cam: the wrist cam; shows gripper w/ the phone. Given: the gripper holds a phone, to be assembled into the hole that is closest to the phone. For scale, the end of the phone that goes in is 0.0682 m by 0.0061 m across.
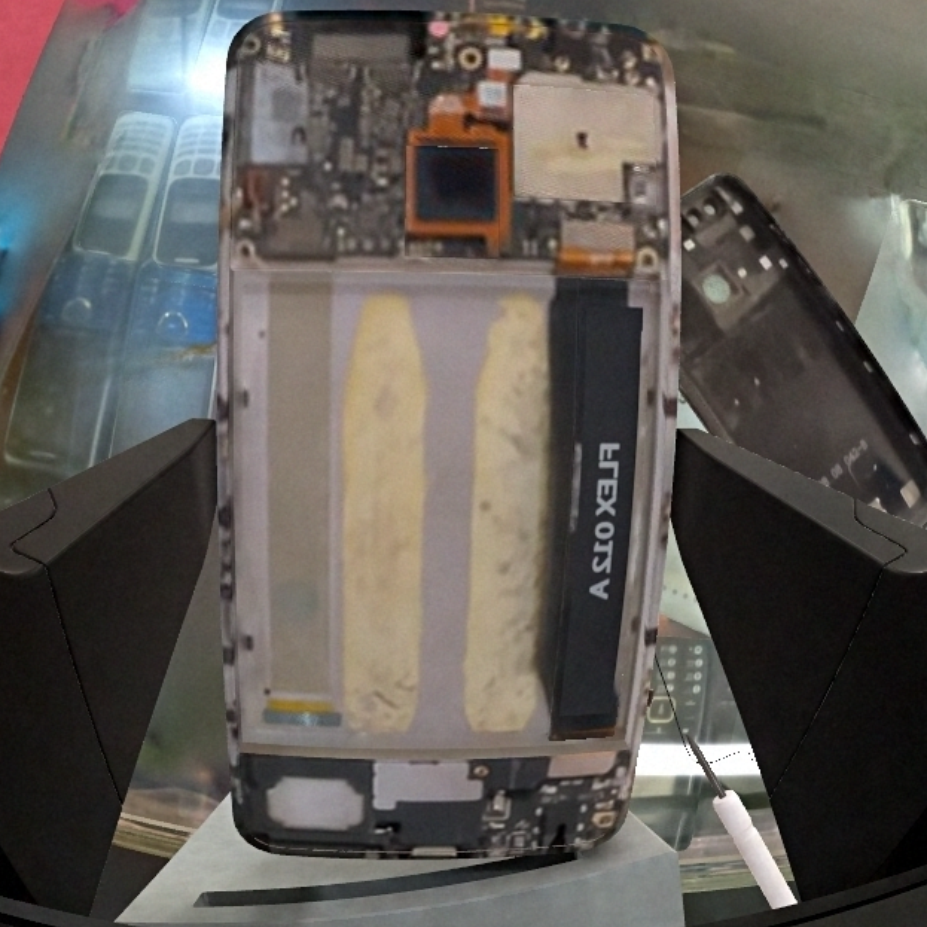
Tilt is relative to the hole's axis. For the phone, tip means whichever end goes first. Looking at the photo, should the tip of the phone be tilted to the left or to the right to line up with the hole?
To the right.

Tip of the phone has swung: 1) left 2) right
1

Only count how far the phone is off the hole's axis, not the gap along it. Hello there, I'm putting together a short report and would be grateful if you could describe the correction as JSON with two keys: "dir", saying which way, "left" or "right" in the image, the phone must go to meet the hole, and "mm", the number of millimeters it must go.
{"dir": "left", "mm": 8.6}

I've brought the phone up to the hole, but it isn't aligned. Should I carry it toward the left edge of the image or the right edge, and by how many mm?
The left edge, 8.6 mm

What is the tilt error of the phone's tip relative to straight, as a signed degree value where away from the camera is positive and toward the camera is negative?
+20.5°

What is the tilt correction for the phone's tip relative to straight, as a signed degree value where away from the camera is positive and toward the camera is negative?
-20.5°
